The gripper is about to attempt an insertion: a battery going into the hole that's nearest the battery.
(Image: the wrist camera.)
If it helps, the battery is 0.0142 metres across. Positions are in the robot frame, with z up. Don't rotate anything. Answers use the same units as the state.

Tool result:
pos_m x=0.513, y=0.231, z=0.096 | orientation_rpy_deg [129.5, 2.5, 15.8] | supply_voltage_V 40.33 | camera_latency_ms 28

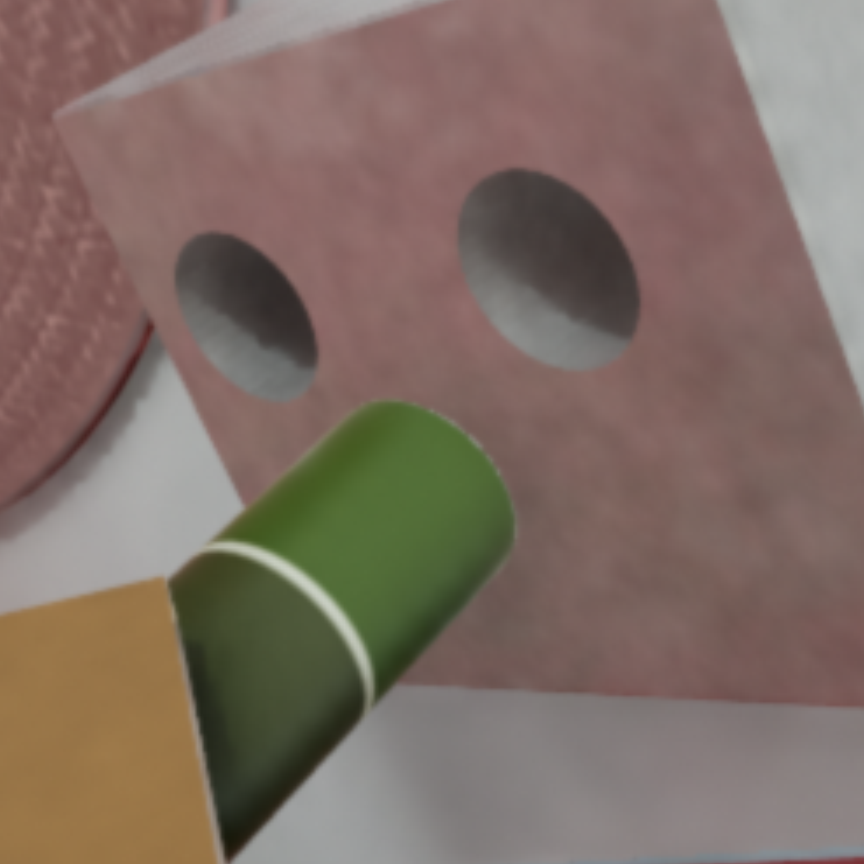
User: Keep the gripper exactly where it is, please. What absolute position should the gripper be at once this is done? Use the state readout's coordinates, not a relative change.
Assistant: x=0.513, y=0.231, z=0.096
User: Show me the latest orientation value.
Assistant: [129.5, 2.5, 15.8]
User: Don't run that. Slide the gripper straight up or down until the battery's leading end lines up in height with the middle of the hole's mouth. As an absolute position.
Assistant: x=0.513, y=0.231, z=0.075
